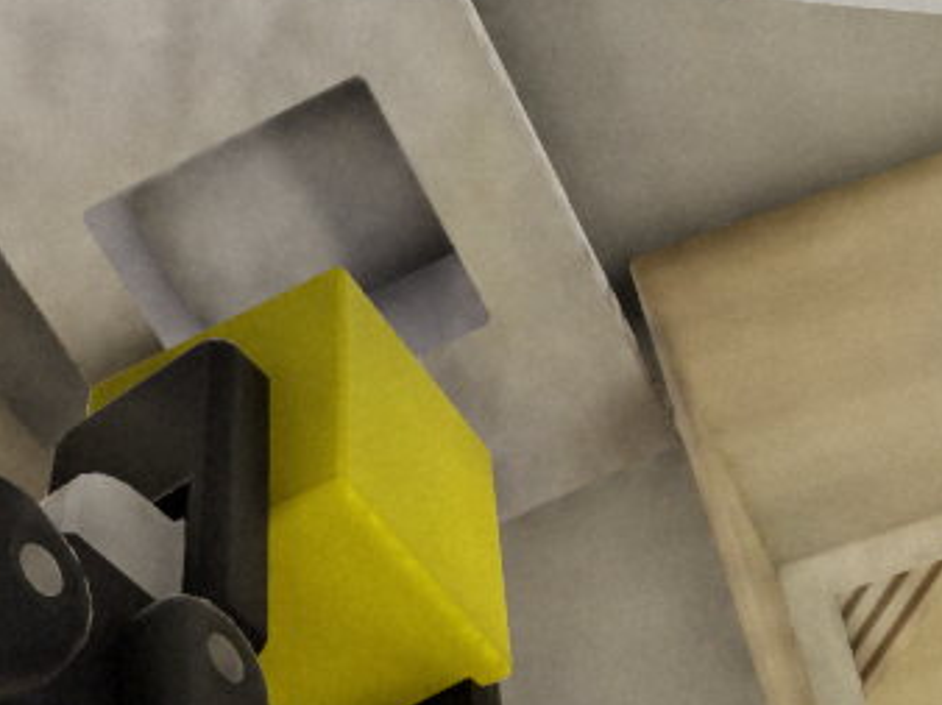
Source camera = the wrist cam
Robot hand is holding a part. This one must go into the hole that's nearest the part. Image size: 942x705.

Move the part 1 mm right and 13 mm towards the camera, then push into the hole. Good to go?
Not yet. Swing the part's rear end 5 degrees right and 11 degrees towards the camera, pivoting on its leading end. Twist it 6 degrees clockwise, as seen from its rear end. Then make that move, and slide it straight in.

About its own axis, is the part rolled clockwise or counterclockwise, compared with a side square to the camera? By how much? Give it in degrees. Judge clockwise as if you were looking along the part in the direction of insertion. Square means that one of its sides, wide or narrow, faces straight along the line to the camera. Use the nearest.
34 degrees counterclockwise

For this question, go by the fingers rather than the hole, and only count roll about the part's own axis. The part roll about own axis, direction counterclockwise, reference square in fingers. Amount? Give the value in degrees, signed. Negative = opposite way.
-6
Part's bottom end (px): (293, 418)
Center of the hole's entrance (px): (291, 268)
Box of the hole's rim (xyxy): [77, 71, 493, 446]
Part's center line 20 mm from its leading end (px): (290, 563)
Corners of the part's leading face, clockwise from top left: (86, 384), (340, 258), (493, 451), (252, 558)
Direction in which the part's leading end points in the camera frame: [-0.01, -0.64, 0.77]
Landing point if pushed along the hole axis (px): (289, 382)
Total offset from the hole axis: 13 mm
